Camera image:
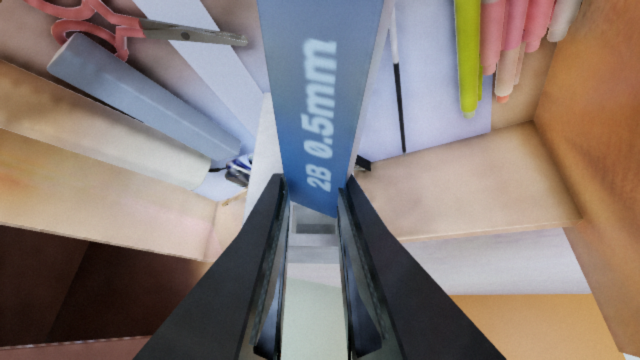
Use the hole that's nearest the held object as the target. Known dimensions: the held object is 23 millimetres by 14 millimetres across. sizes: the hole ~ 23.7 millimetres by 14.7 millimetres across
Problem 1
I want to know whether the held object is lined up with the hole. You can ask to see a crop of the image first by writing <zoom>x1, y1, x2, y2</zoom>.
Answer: <zoom>210, 40, 520, 350</zoom>
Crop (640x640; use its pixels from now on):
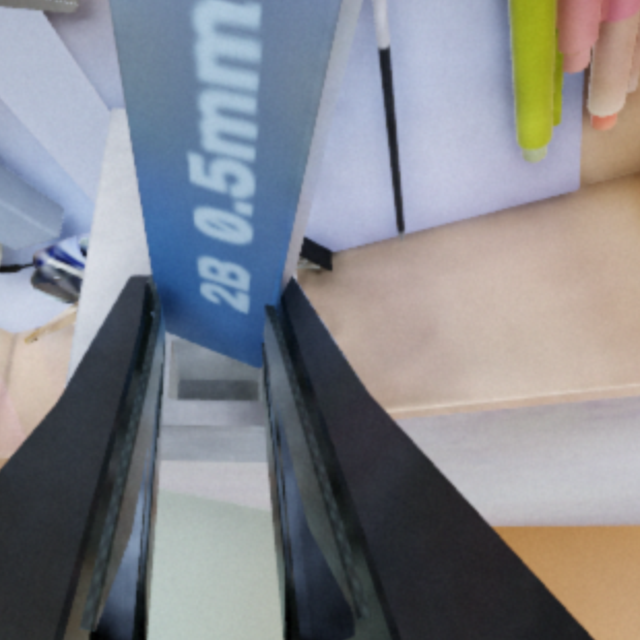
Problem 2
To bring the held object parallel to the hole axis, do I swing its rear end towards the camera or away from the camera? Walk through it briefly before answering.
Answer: Leading end at x=222, y=323
50 mm back along its center line: x=232, y=132
If it were straight, that would be at x=232, y=162
The difference has a component of 31.3 px away from the camera
At about 5.92 px/mm, that's 31.3 / 5.92 = 5.3 mm
Its rear end leans asin(5.3 / 50) = 6° that way, so its leading end points towards the camera
Answer: Towards
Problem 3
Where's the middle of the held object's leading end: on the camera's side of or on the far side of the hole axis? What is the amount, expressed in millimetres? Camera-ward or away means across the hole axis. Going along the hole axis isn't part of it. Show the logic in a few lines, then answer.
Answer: Leading end at x=222, y=323, hole at x=220, y=369
Gap along the axis ≈ 14.6 mm
Pushed straight in, it lands at x=221, y=348
Its miss has a component of 21.1 px away from the camera
Scale that way ≈ 4.03 px/mm
Offset = 21.1 / 4.03 = 5.2 mm
Answer: Far side, 5.2 mm
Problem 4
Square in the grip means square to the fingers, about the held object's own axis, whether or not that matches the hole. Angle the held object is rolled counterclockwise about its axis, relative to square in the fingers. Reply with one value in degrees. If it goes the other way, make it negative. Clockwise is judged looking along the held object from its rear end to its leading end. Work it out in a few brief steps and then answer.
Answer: Across its leading end, its midline runs from x=174, y=305 to x=273, y=343
Square in the fingers, that would run from x=168, y=323 to x=276, y=323
So it's rolled about 24° clockwise
Answer: -24
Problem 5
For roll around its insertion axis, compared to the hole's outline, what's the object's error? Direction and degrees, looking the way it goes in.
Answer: Clockwise 22°
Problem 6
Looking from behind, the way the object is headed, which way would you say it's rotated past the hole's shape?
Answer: Clockwise.
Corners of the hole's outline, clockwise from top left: x=171, y=339, x=270, y=341, x=271, y=401, x=167, y=399
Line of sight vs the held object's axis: 30°
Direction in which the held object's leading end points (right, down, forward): [-0.03, 0.55, 0.83]
